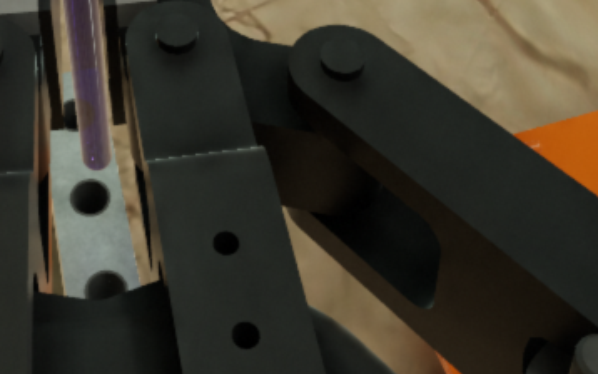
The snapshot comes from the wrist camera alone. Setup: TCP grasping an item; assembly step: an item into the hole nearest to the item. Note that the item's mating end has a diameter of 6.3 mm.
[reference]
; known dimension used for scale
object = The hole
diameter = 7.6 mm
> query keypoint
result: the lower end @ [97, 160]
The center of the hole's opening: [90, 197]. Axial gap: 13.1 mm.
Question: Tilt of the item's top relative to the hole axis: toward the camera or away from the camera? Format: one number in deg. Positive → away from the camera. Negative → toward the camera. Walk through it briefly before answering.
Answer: If it were straight, the item would be seen about 33° from end-on
It's seen about 23° from end-on
Its top leans 33 - 23 = 10° toward the camera, so its lower end points away from the camera
Answer: -10
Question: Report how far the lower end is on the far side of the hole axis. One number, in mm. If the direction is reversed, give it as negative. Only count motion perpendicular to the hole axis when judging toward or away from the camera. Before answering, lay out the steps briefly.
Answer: Lower end at [97, 160], hole at [90, 197]
Gap along the axis ≈ 13.1 mm
Pushed straight in, it lands at [100, 195]
Its miss has a component of 0.9 px away from the camera
Scale that way ≈ 4.28 px/mm
Offset = 0.9 / 4.28 = 0.2 mm
Answer: 0.2
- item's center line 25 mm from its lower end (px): [91, 107]
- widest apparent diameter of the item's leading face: 27 px
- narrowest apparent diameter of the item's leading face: 26 px
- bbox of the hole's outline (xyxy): [72, 181, 107, 214]
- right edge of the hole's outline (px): [107, 195]
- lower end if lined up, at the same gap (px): [86, 162]
